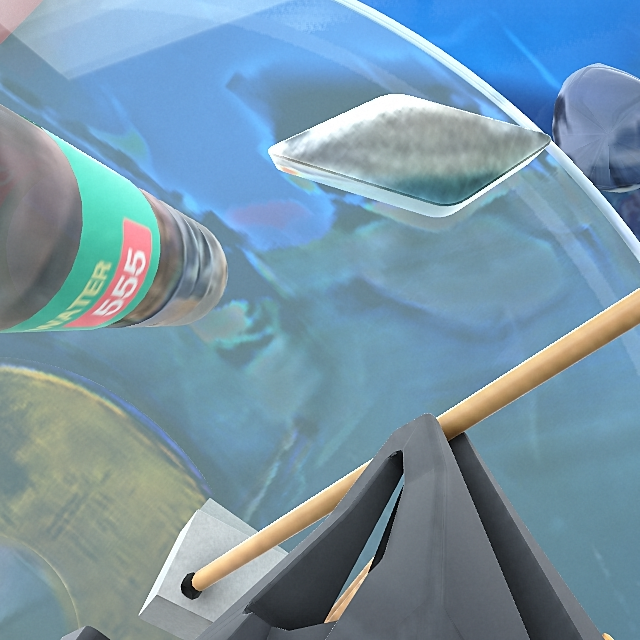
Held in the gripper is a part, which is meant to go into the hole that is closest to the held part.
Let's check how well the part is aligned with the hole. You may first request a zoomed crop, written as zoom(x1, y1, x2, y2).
zoom(160, 530, 260, 630)
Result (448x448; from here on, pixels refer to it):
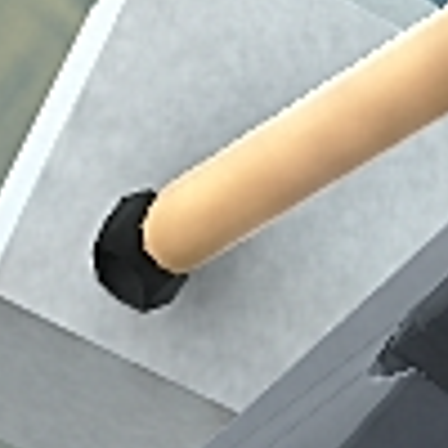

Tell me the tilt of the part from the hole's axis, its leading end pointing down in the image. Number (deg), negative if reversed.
-1

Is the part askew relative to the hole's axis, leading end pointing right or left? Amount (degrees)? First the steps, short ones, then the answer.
Leading end at [174, 231]
30 mm back along its center line: [349, 121]
If it were straight, that would be at [300, 95]
The difference has a component of 54.5 px right
At about 10.93 px/mm, that's 54.5 / 10.93 = 5.0 mm
Its rear end leans asin(5.0 / 30) = 10° that way, so its leading end points left
Answer: Left, 10 deg

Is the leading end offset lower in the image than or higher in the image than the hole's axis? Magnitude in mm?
Higher, 1.0 mm
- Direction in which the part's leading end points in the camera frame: [-0.65, 0.61, 0.45]
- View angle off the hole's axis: 26 deg
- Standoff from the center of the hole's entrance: 2.5 mm
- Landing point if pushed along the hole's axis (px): [165, 241]
